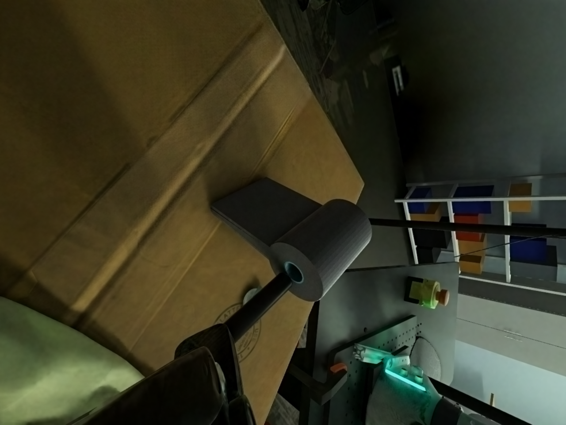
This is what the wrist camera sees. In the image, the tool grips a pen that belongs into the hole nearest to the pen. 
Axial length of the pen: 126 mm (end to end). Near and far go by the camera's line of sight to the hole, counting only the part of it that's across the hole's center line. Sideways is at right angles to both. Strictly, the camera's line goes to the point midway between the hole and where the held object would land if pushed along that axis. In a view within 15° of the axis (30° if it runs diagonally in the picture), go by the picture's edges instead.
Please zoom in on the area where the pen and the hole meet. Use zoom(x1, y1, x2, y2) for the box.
zoom(220, 250, 320, 350)
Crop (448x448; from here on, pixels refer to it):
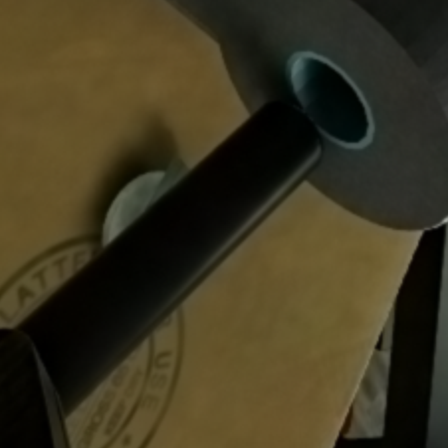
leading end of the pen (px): [298, 128]
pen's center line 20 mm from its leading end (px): [191, 229]
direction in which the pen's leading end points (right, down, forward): [0.64, -0.42, 0.64]
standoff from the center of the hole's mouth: 1.1 mm
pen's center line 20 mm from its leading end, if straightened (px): [189, 231]
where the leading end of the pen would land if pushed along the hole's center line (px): [304, 123]
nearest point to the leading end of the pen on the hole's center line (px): [323, 105]
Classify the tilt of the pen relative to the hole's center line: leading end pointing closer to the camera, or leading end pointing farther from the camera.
farther
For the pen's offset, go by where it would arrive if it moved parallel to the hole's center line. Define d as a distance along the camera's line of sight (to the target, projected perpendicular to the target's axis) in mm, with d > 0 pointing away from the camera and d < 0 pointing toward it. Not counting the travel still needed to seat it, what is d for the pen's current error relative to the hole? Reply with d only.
8.6
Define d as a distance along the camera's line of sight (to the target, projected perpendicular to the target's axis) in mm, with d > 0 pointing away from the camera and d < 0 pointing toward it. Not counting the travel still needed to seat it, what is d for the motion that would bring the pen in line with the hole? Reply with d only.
-8.6
